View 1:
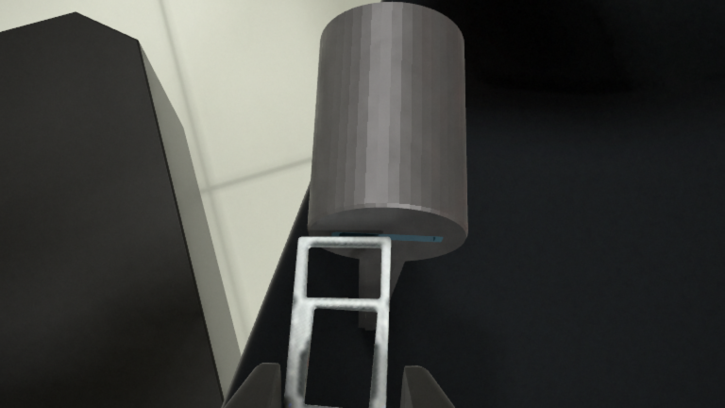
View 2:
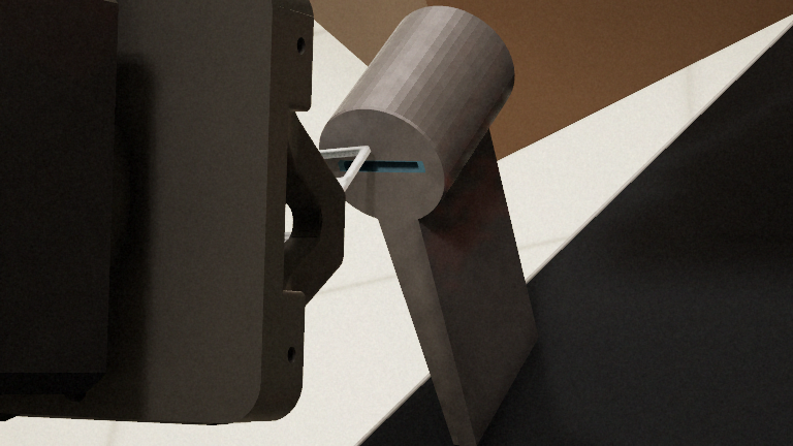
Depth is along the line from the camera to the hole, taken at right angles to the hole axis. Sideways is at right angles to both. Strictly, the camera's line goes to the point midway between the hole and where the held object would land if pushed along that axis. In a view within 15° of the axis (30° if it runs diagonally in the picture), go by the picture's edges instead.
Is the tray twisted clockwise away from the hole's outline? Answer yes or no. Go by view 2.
No

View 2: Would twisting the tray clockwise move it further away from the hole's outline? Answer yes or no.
No

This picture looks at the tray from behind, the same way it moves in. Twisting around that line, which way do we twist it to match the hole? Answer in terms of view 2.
Clockwise.

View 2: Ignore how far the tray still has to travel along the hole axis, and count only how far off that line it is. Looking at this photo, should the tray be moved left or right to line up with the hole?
It should be moved right.

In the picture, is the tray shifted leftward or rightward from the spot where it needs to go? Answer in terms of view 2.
It's shifted leftward.

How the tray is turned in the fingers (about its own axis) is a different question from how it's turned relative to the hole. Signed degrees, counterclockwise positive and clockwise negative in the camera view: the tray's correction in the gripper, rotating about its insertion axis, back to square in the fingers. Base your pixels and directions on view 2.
-5.7°

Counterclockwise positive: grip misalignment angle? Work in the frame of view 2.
+5.7°
